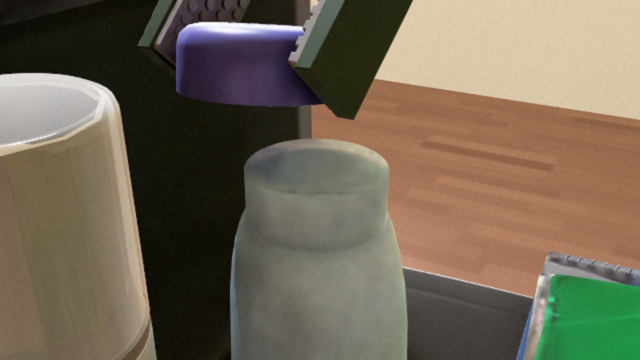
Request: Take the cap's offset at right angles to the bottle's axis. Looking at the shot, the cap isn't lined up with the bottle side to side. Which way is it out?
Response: Left
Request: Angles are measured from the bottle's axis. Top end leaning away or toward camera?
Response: away
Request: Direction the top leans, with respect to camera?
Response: Away from the camera.
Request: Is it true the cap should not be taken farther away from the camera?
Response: Yes
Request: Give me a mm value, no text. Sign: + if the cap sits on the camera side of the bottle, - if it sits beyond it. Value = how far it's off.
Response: -9
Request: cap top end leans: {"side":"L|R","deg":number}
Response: {"side":"R","deg":3}
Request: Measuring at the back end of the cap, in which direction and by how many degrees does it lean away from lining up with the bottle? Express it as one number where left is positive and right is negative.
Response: -3°
